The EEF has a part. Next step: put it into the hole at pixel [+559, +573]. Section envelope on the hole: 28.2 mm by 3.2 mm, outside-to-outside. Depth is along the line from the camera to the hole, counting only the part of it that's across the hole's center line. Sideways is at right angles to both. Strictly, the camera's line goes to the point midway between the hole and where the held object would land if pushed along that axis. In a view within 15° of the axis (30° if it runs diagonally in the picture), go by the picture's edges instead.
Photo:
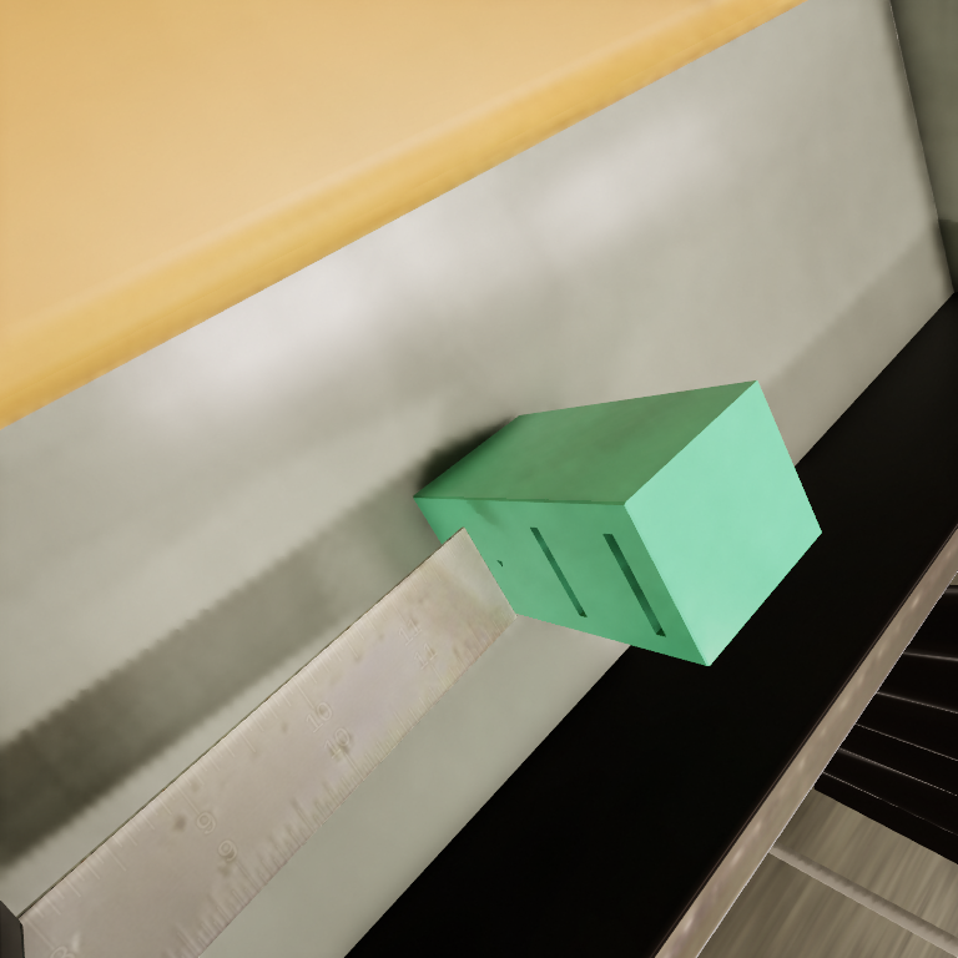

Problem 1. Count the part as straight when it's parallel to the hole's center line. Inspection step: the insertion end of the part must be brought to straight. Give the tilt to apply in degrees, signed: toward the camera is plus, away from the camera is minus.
10°
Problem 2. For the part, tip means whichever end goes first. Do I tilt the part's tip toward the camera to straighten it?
Yes.
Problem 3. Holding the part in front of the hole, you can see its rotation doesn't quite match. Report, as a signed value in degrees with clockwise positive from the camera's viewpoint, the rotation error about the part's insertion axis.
-2 degrees
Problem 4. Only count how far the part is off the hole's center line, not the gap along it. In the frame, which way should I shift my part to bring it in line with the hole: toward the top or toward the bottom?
bottom
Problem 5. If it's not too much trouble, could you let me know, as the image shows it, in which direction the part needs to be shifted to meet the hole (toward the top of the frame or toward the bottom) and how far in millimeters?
Toward the bottom of the frame, 11.2 mm
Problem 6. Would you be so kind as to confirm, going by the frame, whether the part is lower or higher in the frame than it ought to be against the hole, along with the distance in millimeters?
Higher, 11.2 mm
